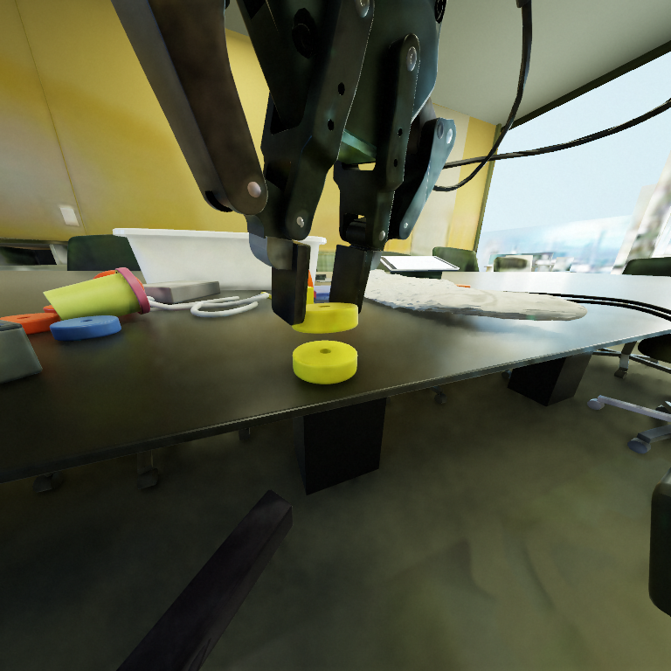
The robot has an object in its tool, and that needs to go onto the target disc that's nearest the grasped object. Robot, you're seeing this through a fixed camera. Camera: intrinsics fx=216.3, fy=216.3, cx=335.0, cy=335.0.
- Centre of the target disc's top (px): (325, 350)
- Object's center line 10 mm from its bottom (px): (324, 307)
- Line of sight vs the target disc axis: 67 deg
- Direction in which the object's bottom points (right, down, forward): [0.04, 0.97, 0.25]
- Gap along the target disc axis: 13.7 mm
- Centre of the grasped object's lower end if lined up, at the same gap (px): (325, 327)
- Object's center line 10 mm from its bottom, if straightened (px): (325, 308)
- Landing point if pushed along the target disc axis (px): (325, 348)
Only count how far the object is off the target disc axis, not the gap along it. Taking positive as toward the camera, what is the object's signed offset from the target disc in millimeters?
-2.9 mm
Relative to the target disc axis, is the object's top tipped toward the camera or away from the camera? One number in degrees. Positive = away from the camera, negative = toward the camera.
4
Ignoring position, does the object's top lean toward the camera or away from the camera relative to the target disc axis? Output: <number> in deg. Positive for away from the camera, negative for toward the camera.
4
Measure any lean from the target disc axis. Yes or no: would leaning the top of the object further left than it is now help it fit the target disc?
no
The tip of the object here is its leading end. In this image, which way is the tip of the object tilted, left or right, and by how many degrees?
Right, 3 degrees
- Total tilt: 6 deg
